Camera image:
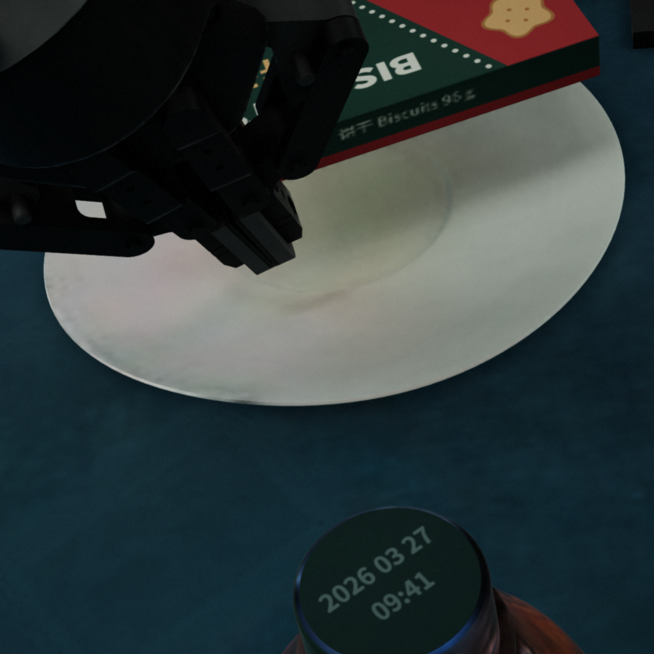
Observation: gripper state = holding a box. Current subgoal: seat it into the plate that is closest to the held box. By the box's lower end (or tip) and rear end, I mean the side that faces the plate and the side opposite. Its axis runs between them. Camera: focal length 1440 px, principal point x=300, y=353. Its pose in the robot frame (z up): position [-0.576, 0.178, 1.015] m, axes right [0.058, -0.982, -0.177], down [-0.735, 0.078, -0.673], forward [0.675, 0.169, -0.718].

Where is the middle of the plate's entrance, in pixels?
x=323, y=188
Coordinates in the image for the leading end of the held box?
x=369, y=67
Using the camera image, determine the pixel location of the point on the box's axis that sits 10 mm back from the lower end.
x=366, y=44
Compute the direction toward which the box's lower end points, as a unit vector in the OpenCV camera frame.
[0.17, 0.67, 0.73]
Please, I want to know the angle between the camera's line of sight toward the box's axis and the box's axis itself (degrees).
54
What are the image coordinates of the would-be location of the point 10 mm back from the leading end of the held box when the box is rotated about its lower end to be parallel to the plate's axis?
x=365, y=44
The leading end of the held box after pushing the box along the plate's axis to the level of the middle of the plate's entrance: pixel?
x=383, y=143
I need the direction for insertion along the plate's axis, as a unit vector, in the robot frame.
[0.00, 0.00, -1.00]
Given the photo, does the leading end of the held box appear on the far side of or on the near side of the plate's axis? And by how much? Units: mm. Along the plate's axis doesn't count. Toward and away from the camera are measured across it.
19 mm to the far side
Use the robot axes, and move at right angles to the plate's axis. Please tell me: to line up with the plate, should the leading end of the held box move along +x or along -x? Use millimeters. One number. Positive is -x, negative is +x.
23
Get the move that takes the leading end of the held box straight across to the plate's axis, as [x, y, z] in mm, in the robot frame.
[-22.8, 21.9, 0.0]
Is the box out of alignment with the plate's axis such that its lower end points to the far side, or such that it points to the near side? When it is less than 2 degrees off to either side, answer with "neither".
neither
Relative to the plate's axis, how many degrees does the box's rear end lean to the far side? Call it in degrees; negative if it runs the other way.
-1
